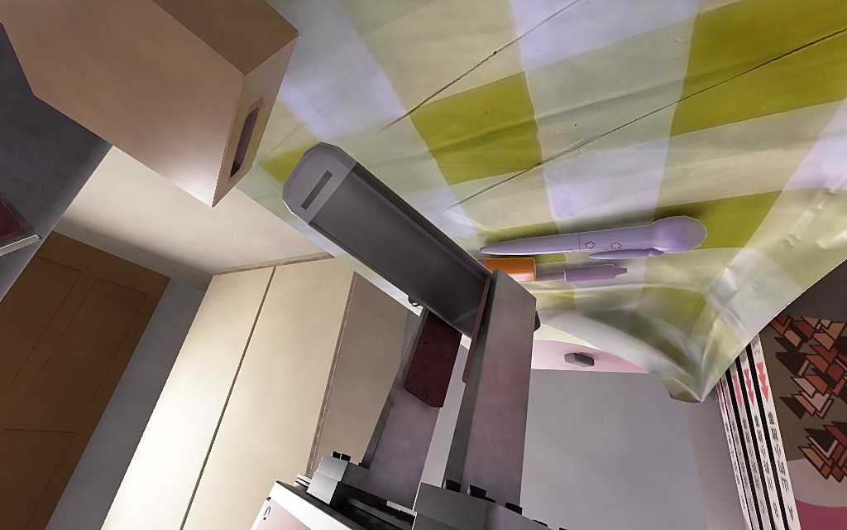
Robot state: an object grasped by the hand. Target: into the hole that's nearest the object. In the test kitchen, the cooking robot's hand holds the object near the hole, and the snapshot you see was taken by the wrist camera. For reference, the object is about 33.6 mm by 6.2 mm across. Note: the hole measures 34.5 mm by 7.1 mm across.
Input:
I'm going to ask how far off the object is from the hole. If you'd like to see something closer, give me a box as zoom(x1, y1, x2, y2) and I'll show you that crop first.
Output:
zoom(130, 70, 550, 490)
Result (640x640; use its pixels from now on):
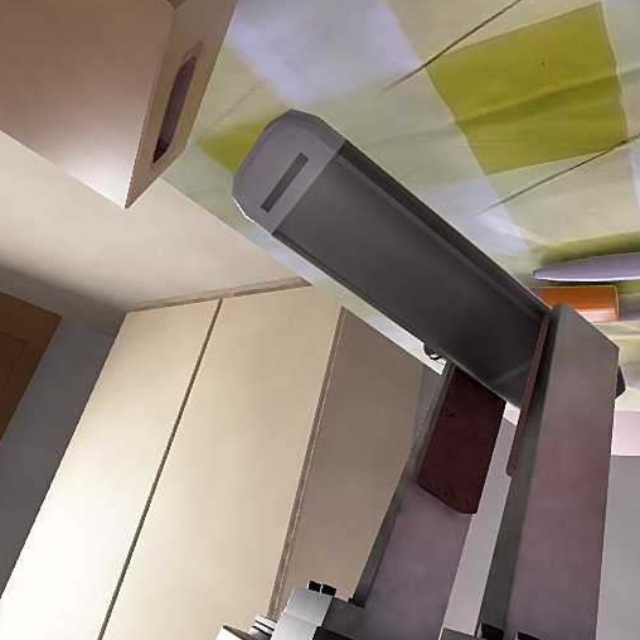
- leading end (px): (252, 149)
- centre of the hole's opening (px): (172, 114)
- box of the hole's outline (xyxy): [150, 49, 200, 167]
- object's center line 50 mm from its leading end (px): (423, 280)
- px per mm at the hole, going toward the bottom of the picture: 4.9
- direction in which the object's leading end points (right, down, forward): [-0.74, -0.57, -0.35]
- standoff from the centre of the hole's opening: 15.3 mm
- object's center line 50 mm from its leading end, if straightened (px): (425, 278)
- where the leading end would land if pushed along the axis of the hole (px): (187, 101)
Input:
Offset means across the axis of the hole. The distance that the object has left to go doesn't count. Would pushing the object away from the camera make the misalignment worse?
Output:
Yes
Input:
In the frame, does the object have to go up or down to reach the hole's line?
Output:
It has to go down in the frame.
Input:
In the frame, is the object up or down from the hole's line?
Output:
It's up from the line in the frame.
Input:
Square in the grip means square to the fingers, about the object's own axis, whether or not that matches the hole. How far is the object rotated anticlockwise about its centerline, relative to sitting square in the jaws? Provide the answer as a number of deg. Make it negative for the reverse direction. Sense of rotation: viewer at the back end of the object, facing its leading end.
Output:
-14
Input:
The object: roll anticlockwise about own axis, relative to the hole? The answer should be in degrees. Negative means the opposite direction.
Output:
-15
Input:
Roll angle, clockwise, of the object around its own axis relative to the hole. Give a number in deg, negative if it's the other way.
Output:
+15
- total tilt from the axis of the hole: 1 degree
